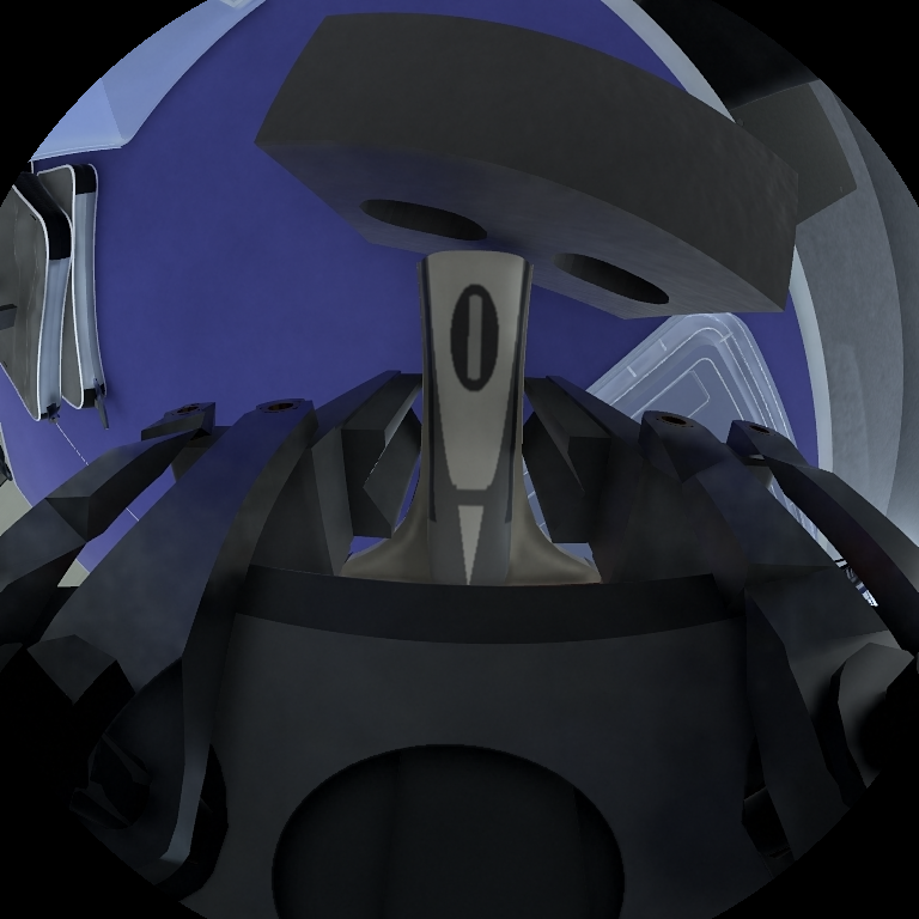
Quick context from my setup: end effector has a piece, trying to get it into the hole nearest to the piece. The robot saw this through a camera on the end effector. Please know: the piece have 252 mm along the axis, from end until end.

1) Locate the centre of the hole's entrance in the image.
[422, 220]
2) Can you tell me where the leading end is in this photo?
[474, 264]
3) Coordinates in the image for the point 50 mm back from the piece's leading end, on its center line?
[472, 425]
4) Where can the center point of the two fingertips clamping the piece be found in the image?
[472, 408]
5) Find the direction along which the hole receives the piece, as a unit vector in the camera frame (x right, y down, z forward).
[0.27, -0.91, -0.31]
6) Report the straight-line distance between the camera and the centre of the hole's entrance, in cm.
11.5 cm
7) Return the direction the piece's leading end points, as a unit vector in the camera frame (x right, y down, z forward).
[0.02, -0.99, -0.15]
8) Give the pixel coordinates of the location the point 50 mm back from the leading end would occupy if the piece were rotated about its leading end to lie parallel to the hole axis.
[431, 415]
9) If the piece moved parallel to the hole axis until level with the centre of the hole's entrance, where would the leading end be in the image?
[482, 239]
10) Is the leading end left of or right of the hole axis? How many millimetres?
right, 19.0 mm
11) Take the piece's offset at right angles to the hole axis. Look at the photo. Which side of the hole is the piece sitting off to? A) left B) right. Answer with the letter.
B
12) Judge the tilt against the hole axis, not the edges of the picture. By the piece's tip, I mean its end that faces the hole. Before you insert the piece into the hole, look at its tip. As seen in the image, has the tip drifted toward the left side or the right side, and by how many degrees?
The left side, 13 degrees
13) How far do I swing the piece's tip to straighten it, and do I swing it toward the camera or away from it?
12°, toward the camera
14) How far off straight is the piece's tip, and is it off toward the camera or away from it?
12°, away from the camera
